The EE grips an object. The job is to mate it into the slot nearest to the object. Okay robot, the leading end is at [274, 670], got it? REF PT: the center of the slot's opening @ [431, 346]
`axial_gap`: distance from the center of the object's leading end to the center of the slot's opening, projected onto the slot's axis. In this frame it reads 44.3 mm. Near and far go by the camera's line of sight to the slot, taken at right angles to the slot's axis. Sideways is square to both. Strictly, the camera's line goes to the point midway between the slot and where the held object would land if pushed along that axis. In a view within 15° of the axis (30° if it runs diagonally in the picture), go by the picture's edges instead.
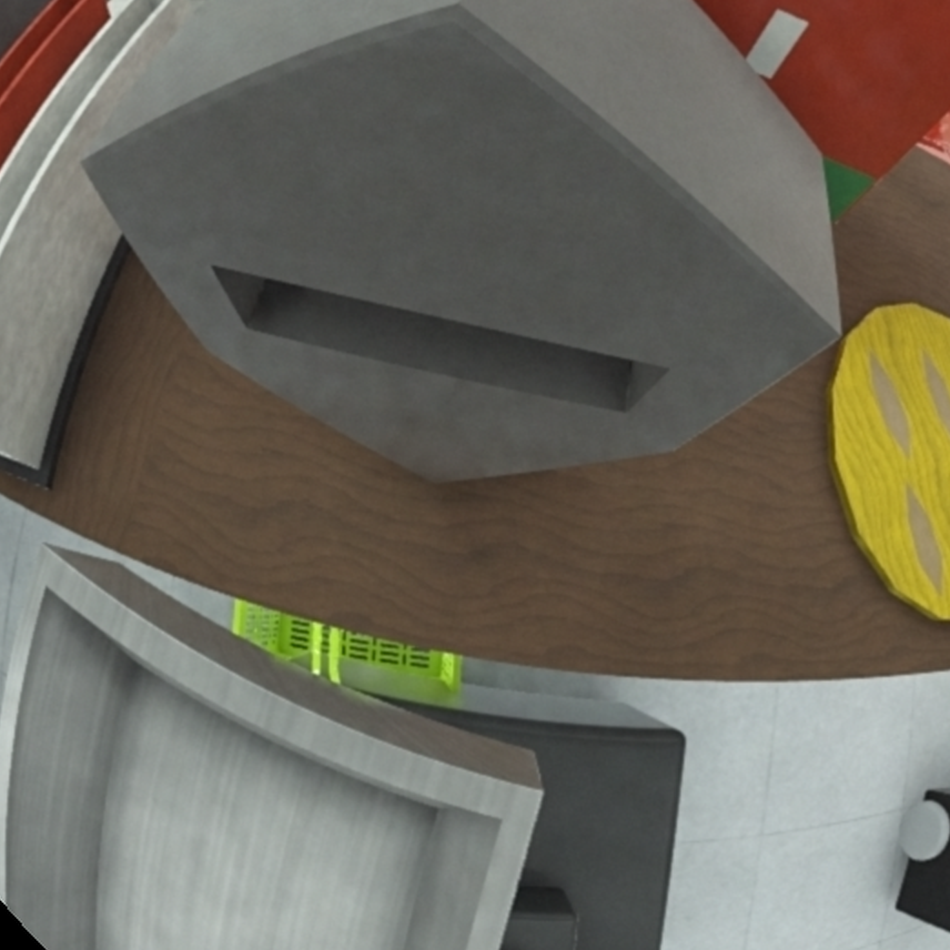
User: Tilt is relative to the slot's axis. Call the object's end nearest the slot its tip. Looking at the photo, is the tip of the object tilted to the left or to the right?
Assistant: To the right.
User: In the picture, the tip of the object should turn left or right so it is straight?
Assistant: left
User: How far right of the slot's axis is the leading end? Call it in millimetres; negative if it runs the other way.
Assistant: -11
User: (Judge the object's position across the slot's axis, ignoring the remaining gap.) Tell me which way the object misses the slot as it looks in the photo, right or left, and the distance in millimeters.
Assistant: Left, 11 millimeters
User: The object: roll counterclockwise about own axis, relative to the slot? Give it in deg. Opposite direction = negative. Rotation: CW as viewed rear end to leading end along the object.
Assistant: +6
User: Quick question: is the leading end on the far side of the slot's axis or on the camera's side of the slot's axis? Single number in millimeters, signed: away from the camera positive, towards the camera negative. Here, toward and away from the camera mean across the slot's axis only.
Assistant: -6
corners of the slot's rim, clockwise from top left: [209, 264], [671, 368], [626, 412], [246, 328]
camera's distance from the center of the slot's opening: 8.2 cm
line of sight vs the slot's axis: 67 degrees
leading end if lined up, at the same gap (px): [371, 681]
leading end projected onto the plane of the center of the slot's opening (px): [354, 303]
